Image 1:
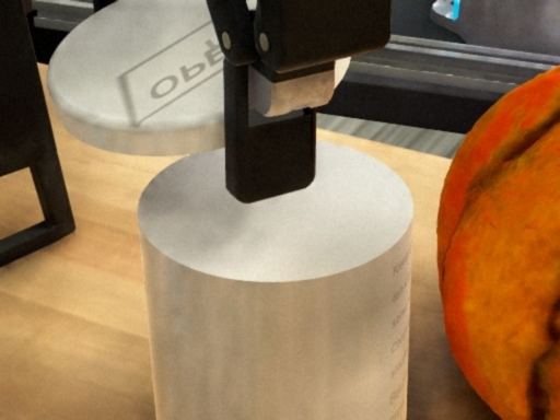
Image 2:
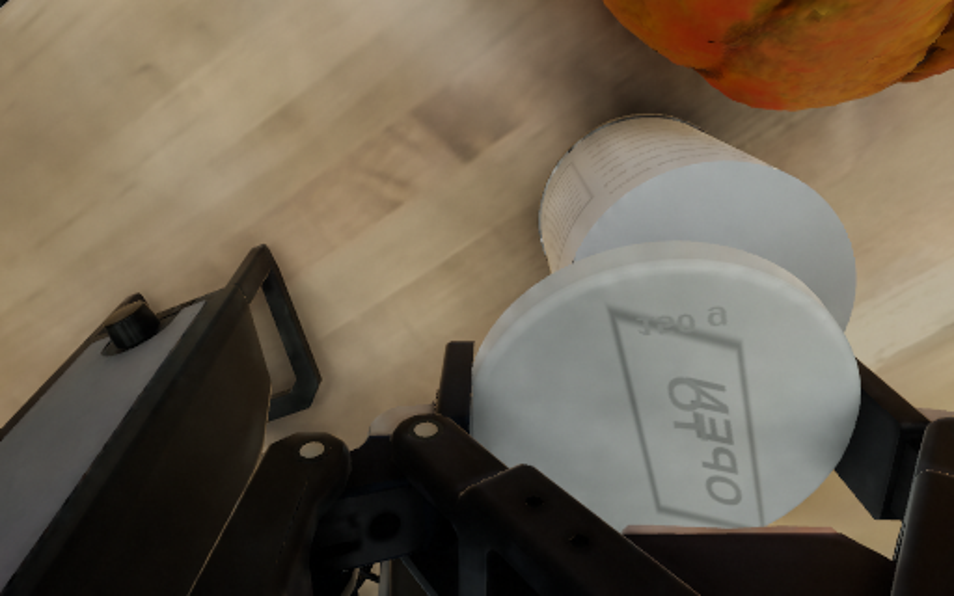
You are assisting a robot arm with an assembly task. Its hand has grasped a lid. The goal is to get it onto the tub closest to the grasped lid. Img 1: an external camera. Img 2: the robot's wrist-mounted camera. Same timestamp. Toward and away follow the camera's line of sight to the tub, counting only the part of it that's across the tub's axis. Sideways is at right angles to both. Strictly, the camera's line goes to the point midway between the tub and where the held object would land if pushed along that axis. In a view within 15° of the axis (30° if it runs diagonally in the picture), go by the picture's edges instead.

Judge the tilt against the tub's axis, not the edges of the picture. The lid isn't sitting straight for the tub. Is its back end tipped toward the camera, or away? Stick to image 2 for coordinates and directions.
Away

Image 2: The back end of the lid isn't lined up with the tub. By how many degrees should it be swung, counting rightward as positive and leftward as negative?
+5.3°

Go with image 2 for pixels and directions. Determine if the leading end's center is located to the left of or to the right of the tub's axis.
left

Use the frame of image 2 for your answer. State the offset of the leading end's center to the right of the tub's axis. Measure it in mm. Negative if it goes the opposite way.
-22.8

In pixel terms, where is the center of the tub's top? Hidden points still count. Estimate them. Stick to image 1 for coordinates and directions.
(275, 203)

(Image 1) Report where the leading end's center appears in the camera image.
(201, 70)

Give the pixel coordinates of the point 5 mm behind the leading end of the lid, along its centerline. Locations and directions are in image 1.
(197, 54)

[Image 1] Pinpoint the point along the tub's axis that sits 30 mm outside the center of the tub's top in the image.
(272, 102)

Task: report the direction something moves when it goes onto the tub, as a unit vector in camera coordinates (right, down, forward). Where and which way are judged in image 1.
[0.02, 0.85, 0.53]

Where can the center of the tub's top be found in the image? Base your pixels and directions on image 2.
(707, 304)

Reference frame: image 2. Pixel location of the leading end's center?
(650, 404)

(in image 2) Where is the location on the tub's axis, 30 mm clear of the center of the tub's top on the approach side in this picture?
(749, 358)

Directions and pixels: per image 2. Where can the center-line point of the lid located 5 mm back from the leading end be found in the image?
(655, 420)

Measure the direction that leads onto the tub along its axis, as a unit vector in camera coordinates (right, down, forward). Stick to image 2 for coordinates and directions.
[0.03, -0.37, 0.93]

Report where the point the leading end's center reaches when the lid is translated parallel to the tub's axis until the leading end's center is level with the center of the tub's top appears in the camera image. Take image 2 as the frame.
(623, 339)

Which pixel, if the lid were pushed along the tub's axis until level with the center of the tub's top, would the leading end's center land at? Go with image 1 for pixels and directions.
(207, 178)

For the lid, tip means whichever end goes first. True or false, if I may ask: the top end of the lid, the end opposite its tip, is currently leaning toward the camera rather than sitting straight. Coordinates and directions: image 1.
True
